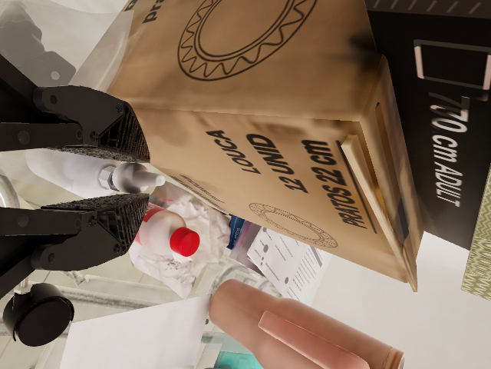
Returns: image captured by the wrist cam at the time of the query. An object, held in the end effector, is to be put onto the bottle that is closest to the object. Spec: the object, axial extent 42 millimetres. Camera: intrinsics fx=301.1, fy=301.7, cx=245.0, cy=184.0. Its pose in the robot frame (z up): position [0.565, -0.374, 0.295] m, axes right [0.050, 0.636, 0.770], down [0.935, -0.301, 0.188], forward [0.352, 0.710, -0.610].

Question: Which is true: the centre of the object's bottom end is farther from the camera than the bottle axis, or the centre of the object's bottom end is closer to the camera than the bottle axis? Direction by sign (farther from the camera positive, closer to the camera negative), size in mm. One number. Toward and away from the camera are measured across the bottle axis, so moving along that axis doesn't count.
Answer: 3.7
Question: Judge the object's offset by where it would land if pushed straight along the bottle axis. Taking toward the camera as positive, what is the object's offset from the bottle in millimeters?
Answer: -3.7 mm
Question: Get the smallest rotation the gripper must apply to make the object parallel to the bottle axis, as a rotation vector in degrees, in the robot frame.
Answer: [-3, 10, 0]
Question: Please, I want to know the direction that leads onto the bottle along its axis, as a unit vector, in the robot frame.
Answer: [0.00, 0.00, -1.00]
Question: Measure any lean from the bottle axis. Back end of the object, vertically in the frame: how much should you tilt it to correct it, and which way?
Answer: 6°, down
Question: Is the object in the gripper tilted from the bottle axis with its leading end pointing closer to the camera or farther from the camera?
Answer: farther
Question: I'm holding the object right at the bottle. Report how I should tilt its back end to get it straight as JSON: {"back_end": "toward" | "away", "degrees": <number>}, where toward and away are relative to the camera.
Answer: {"back_end": "away", "degrees": 8}
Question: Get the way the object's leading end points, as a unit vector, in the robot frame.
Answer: [0.17, 0.05, -0.98]
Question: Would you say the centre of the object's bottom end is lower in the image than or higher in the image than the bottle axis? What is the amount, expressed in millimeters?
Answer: higher, 3.2 mm
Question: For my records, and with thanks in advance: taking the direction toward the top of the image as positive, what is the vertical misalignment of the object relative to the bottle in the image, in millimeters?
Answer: +3.2 mm
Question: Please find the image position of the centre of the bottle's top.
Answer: [118, 180]
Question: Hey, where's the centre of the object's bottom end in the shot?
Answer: [126, 177]
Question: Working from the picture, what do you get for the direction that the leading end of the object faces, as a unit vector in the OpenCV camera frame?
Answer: [-0.72, -0.05, 0.70]
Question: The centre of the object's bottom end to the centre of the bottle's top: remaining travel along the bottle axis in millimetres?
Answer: 1.7 mm
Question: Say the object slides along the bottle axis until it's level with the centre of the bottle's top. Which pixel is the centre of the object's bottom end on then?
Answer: [125, 177]
